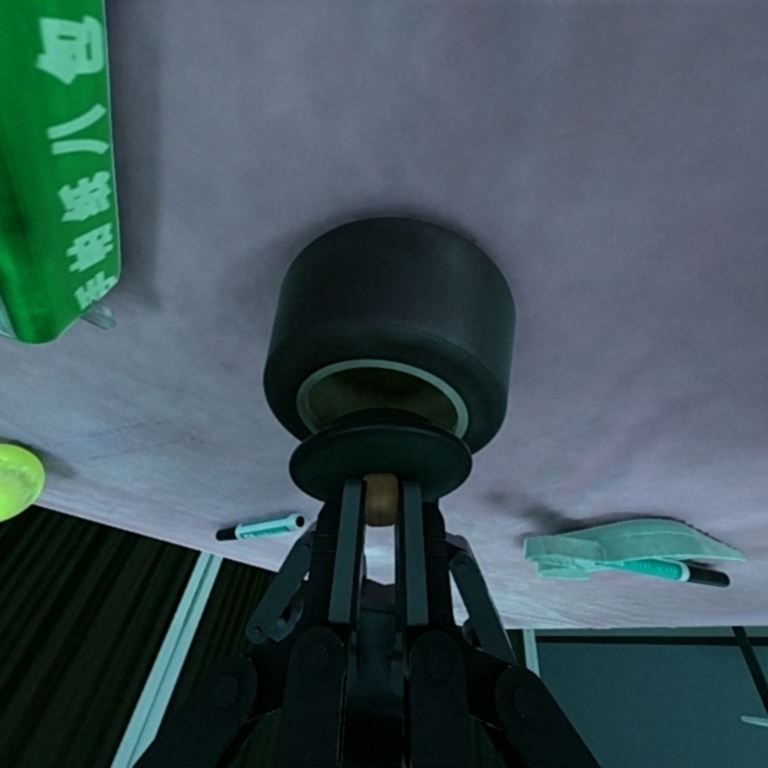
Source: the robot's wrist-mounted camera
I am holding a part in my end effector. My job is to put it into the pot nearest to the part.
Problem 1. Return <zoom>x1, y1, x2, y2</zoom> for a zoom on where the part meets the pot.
<zoom>210, 280, 490, 560</zoom>
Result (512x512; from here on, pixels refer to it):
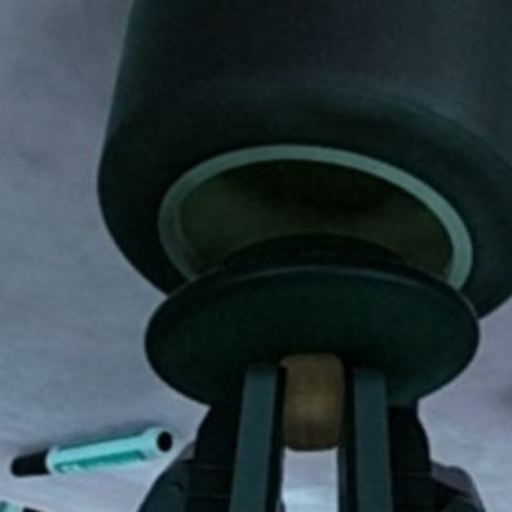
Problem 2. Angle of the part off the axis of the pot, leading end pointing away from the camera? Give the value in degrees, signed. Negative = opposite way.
+1
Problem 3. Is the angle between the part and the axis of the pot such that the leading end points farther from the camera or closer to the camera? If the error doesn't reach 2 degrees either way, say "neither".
neither
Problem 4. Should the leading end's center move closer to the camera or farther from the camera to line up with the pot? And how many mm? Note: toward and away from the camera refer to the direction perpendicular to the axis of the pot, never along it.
6 mm closer
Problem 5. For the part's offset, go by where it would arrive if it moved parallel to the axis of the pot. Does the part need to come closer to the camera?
Yes.
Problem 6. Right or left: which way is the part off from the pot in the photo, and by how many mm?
Right, 1 mm
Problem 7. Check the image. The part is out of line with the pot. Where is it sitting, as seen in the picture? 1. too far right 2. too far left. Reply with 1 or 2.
1
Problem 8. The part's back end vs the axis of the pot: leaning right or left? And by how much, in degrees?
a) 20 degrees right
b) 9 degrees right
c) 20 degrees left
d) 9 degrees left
b
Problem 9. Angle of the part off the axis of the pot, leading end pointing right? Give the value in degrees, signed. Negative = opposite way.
-9
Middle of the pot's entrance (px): (312, 254)
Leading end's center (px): (311, 295)
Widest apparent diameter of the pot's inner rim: 280 px
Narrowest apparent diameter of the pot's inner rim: 160 px
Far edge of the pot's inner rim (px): (302, 321)
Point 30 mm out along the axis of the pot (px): (289, 404)
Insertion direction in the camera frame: [0.12, -0.76, 0.64]
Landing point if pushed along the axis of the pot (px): (314, 272)
